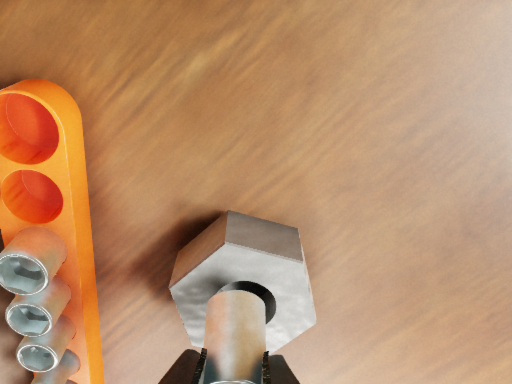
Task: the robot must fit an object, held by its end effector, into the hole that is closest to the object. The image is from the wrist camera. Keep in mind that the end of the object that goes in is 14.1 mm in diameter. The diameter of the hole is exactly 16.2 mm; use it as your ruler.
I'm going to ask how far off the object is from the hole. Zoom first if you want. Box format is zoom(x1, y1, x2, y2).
zoom(120, 144, 360, 384)
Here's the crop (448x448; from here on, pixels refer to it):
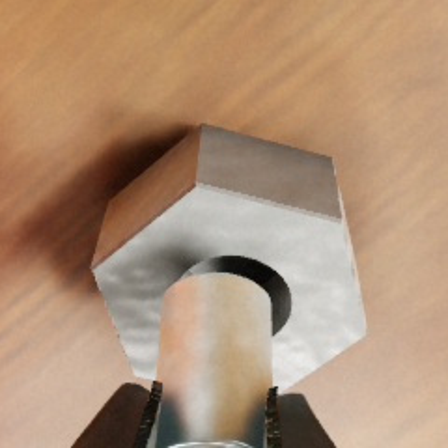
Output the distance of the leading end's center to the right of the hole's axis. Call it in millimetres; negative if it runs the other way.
-2
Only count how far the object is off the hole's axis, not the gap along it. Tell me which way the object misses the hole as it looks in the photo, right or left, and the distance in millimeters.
Left, 2 millimeters
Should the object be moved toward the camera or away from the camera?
away from the camera
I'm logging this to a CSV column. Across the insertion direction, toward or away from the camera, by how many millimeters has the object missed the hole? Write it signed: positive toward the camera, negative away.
5
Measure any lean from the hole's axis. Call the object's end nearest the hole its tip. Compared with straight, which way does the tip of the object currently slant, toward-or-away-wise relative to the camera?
Toward the camera
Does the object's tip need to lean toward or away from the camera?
It needs to lean away from the camera.
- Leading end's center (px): (216, 300)
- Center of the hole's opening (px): (232, 303)
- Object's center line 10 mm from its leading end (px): (213, 374)
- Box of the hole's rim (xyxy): [172, 255, 292, 349]
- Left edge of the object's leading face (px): (162, 298)
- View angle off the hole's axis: 41 degrees
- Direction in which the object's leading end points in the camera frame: [0.01, -0.70, 0.71]
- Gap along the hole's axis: 5 mm
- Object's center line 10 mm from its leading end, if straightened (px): (213, 357)
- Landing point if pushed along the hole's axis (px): (218, 276)
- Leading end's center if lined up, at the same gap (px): (231, 328)
